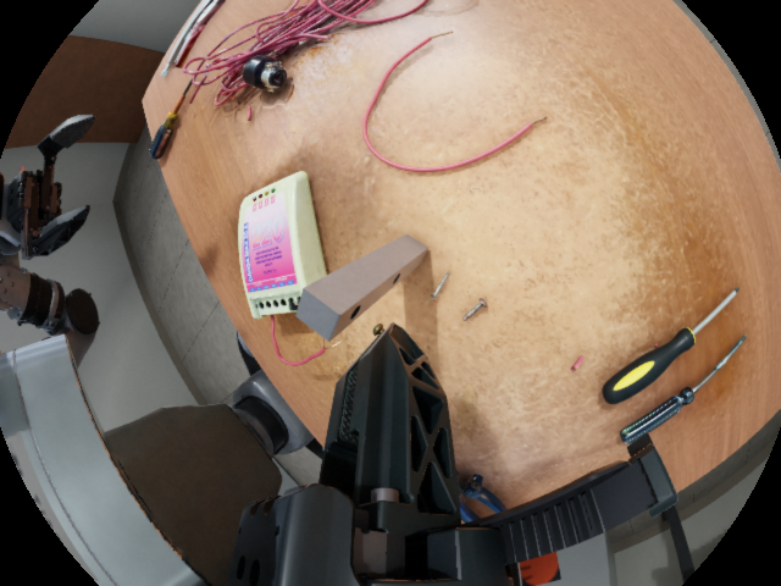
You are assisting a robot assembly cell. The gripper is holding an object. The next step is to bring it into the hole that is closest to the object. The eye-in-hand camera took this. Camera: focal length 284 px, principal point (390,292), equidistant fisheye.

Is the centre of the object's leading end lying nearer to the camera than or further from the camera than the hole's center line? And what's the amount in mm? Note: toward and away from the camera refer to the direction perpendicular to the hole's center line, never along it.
Hard to tell from this view: probably between 8.0 mm nearer and 2.0 mm further. I'd look again from closer, or from another side.

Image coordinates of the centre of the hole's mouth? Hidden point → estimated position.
(355,312)

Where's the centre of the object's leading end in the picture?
(375,327)

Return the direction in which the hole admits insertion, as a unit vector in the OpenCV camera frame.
[-0.82, -0.54, 0.17]

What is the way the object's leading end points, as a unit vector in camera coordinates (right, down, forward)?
[-0.80, -0.56, 0.20]

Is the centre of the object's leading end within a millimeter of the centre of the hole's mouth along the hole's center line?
no

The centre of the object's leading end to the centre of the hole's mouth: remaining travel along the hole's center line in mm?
11.7 mm

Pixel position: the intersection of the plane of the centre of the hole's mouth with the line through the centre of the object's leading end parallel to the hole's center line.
(352,311)

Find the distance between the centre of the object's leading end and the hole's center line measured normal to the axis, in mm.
5.9
